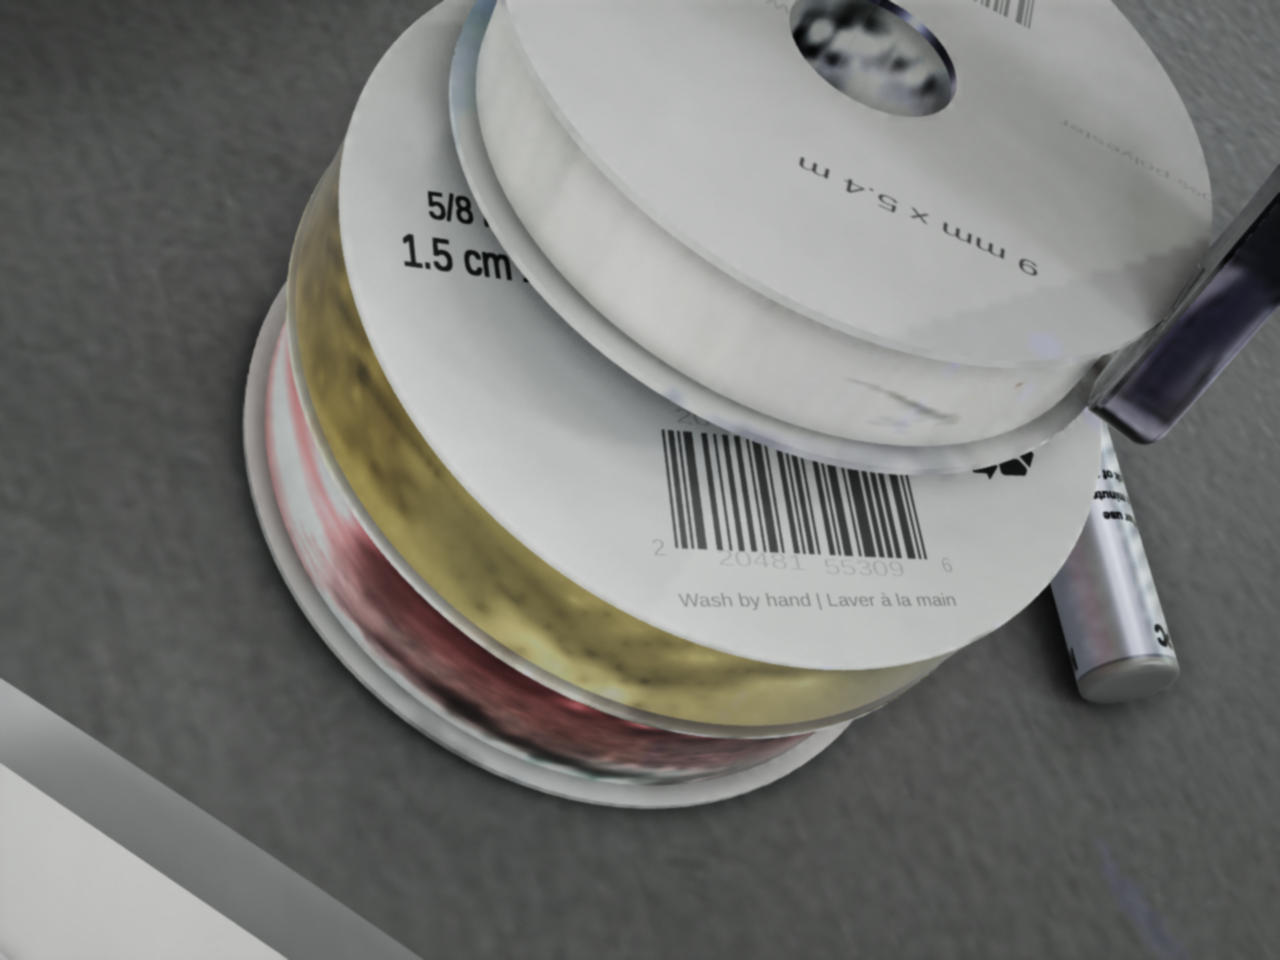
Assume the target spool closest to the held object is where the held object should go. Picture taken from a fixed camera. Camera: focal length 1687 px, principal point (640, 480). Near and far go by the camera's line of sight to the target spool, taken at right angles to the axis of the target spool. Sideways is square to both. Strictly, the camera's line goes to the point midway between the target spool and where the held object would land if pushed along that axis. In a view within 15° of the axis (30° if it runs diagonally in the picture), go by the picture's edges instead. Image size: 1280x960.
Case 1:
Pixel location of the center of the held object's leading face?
(799, 177)
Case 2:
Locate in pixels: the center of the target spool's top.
(753, 276)
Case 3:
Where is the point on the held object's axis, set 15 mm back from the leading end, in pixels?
(858, 79)
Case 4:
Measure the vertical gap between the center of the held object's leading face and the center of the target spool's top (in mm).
12.5 mm
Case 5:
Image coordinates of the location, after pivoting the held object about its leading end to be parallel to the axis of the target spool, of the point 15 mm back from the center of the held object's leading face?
(866, 89)
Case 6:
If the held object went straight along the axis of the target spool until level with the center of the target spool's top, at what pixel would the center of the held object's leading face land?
(749, 242)
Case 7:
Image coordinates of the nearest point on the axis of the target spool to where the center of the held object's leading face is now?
(804, 211)
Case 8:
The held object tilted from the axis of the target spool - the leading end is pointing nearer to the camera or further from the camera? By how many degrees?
nearer, 3 degrees
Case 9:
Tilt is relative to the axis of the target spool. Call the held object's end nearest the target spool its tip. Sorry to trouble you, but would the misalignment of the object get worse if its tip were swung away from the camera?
No
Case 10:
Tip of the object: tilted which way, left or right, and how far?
5° to the right
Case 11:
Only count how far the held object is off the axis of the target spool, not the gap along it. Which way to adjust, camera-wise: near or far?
Near.
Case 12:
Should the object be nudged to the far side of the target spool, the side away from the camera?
No
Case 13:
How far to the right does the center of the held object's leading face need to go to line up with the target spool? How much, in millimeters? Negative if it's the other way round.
2.8
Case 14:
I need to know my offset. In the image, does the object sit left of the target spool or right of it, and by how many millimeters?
Left of it, 2.8 mm
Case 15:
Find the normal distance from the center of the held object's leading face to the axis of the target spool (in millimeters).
5.0 mm
